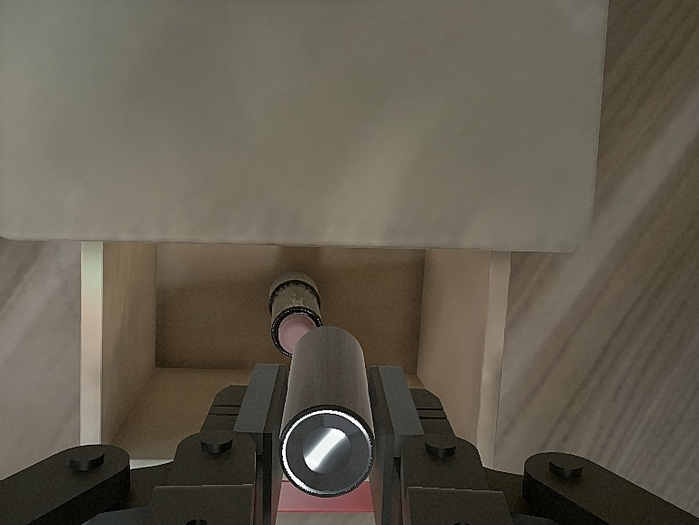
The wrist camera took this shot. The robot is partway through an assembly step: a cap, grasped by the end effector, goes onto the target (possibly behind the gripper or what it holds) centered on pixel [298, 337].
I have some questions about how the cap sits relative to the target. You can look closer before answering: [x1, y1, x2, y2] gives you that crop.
[250, 290, 390, 430]
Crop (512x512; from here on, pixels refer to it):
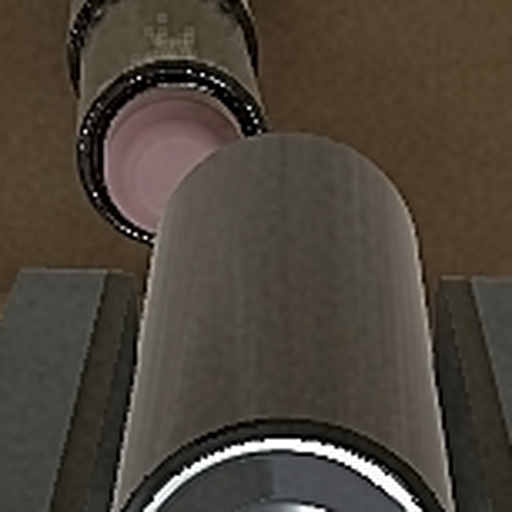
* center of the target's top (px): (176, 175)
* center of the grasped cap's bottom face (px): (285, 258)
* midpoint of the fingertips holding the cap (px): (281, 477)
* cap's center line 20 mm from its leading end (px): (285, 353)
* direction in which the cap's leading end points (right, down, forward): [-0.03, -0.17, 0.99]
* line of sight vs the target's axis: 13°
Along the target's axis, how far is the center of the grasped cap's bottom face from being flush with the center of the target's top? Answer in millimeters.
Can't tell exactly when looking along the axis: roughly 10 to 32 mm. A side view would settle it.
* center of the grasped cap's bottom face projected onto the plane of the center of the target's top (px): (266, 178)
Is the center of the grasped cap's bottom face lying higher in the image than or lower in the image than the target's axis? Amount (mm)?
0.4 mm lower
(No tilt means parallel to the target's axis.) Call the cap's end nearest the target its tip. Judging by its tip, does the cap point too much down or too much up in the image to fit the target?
up
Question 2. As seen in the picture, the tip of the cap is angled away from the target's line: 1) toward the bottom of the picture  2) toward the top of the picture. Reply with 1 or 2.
2
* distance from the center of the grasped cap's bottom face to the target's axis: 7.2 mm
